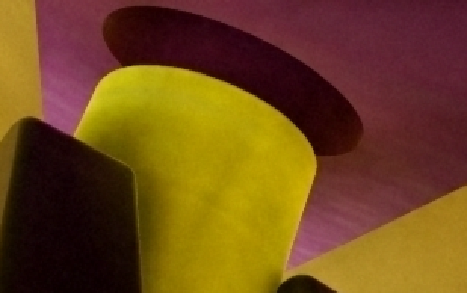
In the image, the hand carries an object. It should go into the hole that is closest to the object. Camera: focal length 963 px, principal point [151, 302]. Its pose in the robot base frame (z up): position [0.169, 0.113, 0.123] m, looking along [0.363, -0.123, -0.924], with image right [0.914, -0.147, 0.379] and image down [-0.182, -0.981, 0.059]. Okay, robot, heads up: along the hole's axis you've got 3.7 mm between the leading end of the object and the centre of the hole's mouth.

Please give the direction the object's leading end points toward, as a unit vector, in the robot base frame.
[0.58, 0.80, -0.16]
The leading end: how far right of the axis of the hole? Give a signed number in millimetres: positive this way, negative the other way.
-0.3
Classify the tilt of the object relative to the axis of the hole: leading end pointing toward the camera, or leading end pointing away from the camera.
Away
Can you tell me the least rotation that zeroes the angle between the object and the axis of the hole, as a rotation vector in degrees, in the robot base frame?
[8, -5, 0]
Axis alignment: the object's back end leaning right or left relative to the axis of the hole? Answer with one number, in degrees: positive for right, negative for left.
3
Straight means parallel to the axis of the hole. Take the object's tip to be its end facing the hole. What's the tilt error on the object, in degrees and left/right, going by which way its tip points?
3° left
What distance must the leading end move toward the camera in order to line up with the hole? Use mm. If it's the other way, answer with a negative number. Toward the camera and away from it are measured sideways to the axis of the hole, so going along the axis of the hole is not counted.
0.2
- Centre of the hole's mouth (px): [230, 87]
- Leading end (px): [204, 134]
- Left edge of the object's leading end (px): [95, 89]
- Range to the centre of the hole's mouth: 6.7 cm
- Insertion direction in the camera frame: [0.41, -0.90, 0.11]
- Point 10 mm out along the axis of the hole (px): [170, 218]
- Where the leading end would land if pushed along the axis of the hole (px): [226, 86]
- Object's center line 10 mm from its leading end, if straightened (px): [143, 266]
